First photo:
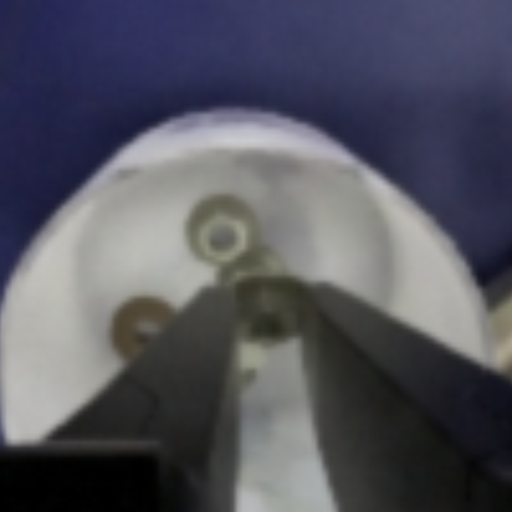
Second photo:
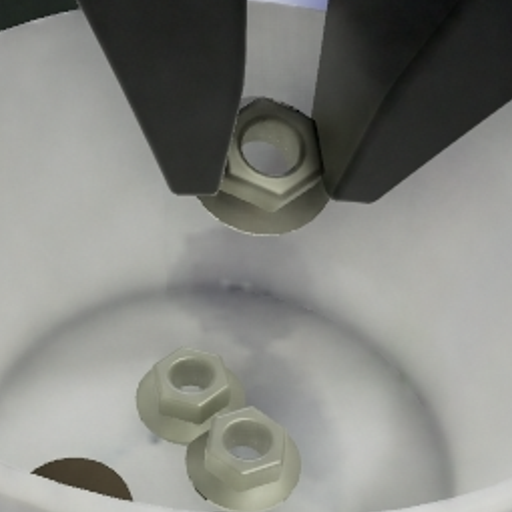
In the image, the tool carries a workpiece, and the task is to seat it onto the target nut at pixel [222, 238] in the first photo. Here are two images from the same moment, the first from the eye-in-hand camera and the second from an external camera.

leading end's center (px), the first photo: [264, 296]
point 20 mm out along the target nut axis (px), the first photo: [223, 279]
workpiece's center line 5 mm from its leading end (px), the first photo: [267, 328]
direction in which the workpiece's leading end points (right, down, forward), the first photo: [-0.01, -0.71, 0.70]
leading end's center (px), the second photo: [260, 166]
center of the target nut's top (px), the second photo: [191, 374]
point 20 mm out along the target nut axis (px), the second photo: [196, 249]
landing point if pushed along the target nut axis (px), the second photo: [238, 366]
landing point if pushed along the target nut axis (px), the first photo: [254, 233]

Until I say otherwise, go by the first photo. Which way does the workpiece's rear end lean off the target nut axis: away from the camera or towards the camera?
away

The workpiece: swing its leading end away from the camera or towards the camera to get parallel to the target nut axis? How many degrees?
away, 37°

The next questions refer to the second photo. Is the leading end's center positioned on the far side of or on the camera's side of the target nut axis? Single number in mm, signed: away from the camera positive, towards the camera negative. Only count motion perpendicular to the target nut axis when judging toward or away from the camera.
+1.9

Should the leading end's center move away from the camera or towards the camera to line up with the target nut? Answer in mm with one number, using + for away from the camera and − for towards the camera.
-1.9
